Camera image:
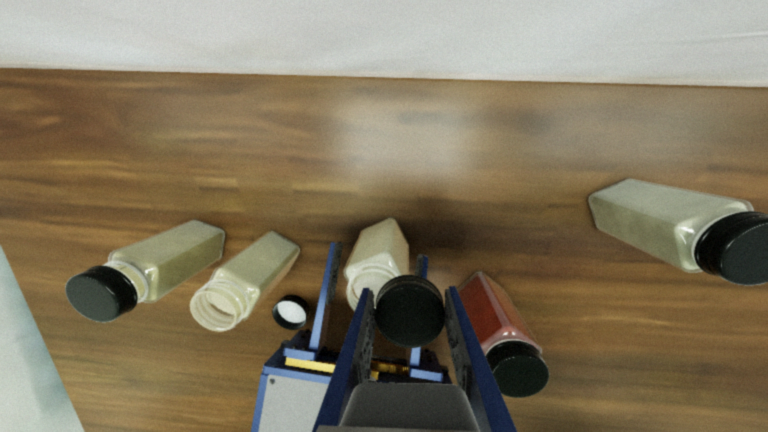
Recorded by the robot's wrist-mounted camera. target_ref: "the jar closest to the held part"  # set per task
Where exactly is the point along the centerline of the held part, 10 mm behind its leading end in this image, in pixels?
(409, 315)

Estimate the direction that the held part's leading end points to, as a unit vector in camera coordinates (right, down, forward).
[0.08, -0.19, 0.98]

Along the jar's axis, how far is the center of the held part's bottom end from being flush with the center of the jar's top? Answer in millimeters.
10.5 mm

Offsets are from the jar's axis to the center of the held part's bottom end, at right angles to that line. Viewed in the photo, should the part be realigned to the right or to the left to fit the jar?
Left

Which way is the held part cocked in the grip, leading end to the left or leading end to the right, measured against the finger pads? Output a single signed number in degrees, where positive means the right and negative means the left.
-1

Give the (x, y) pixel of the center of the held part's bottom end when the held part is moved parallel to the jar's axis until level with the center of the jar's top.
(409, 295)

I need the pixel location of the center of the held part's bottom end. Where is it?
(409, 305)

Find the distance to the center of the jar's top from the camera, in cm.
17.4 cm

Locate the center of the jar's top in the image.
(372, 298)

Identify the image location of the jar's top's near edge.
(374, 274)

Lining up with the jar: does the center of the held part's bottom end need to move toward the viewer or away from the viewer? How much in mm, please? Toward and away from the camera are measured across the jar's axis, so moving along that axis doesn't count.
5.4 mm away

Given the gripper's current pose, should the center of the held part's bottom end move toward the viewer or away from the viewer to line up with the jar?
Away

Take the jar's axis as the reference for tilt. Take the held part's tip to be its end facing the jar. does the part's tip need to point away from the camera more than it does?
no

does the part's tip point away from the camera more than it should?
yes

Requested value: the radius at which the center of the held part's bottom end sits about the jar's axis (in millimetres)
24.1
